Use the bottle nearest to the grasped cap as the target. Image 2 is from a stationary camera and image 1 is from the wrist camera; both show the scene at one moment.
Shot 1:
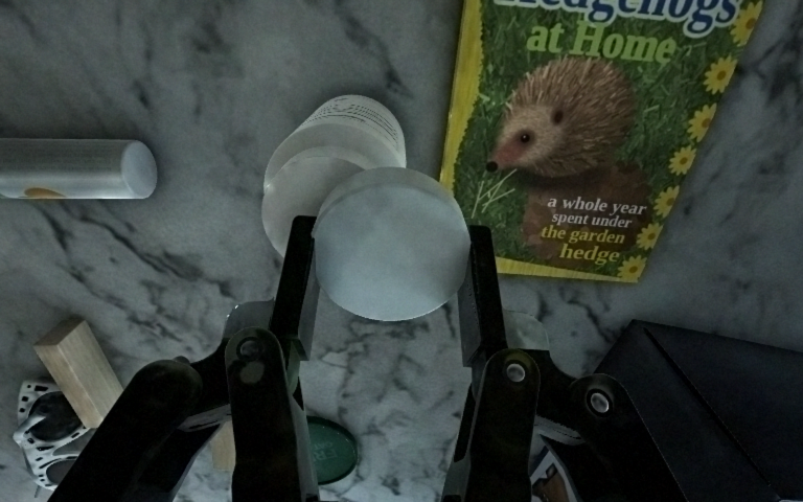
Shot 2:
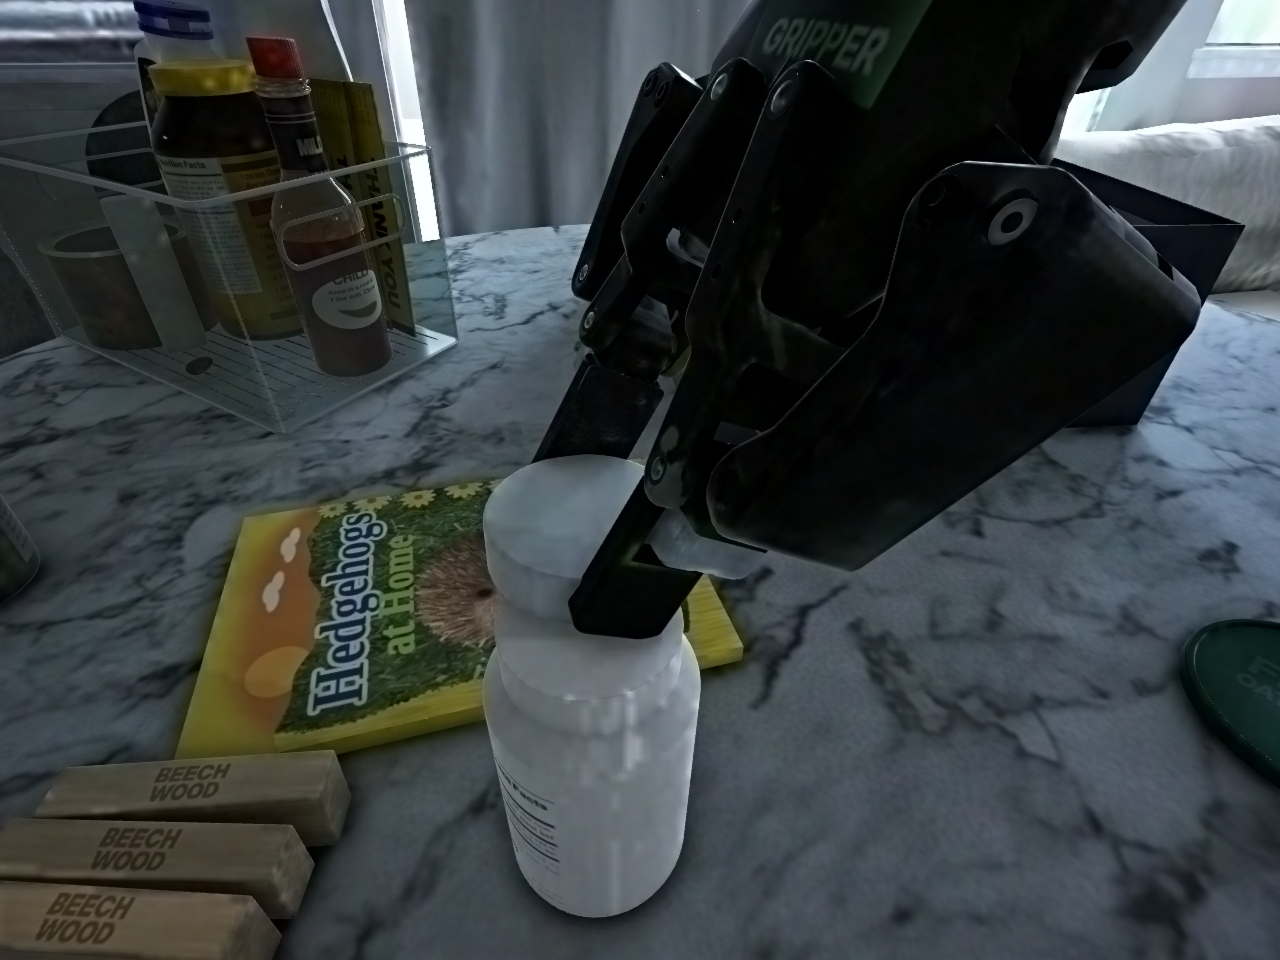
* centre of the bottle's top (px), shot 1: x=328, y=221
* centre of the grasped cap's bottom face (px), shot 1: x=390, y=238
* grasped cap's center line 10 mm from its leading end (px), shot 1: x=390, y=255
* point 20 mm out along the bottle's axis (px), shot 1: x=316, y=252
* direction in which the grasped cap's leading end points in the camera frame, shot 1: [-0.01, -0.52, 0.85]
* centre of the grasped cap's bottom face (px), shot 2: x=586, y=551
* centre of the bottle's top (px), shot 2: x=589, y=618
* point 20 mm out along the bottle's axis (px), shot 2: x=586, y=551
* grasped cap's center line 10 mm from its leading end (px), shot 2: x=586, y=519
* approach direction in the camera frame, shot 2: [-0.01, 0.80, 0.60]
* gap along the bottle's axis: 0.0014 m
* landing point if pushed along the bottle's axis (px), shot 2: x=586, y=555
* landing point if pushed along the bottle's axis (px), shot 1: x=390, y=236

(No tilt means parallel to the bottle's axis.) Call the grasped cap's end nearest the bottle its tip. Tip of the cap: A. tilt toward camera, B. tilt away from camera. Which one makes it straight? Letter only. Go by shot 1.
B

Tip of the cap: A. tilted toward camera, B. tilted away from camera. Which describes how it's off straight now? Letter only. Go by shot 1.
A

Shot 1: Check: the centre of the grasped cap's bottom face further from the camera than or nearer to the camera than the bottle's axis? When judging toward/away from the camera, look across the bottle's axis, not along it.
further

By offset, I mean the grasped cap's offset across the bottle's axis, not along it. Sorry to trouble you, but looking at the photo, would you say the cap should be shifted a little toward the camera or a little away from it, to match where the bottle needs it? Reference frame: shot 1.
toward

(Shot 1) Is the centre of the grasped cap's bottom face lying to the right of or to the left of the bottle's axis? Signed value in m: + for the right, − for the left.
0.0202

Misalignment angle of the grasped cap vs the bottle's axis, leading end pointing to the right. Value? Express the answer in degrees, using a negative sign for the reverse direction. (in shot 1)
-1

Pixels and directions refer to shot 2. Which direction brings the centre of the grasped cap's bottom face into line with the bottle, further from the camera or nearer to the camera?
nearer

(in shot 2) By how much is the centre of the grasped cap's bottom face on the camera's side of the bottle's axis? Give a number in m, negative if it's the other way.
-0.0202
